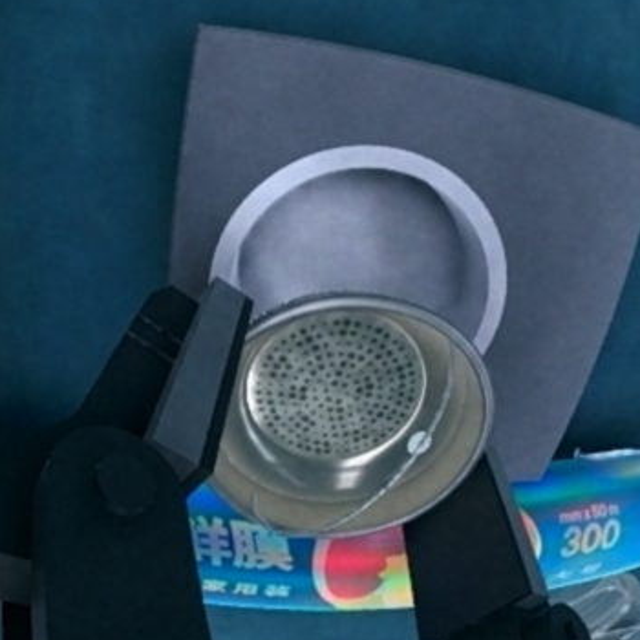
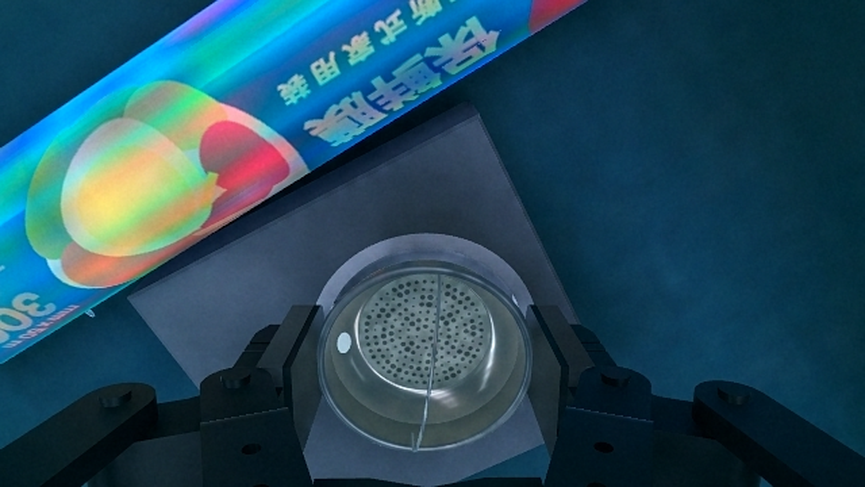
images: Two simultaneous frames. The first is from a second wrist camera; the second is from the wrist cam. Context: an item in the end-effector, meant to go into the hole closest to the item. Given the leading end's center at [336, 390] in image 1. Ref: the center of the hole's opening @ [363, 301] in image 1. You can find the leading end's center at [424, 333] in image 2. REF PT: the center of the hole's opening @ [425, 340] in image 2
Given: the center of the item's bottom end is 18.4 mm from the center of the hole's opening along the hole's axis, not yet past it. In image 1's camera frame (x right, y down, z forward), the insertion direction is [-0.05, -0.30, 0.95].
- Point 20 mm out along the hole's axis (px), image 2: [427, 378]
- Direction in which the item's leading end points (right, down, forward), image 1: [-0.07, -0.30, 0.95]
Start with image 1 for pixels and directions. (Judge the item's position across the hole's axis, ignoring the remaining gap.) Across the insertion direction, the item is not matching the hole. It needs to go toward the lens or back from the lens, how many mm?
Toward the lens, 8.6 mm.
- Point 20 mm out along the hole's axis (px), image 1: [378, 345]
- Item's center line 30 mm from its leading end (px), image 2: [426, 405]
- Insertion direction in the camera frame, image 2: [-0.04, -0.36, 0.93]
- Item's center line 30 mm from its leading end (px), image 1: [358, 506]
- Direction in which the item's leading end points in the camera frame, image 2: [-0.02, -0.37, 0.93]
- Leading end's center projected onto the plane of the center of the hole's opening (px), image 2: [422, 301]
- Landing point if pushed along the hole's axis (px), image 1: [330, 345]
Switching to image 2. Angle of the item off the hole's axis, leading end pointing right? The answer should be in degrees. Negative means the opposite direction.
1
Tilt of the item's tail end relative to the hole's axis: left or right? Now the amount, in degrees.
Left, 1°
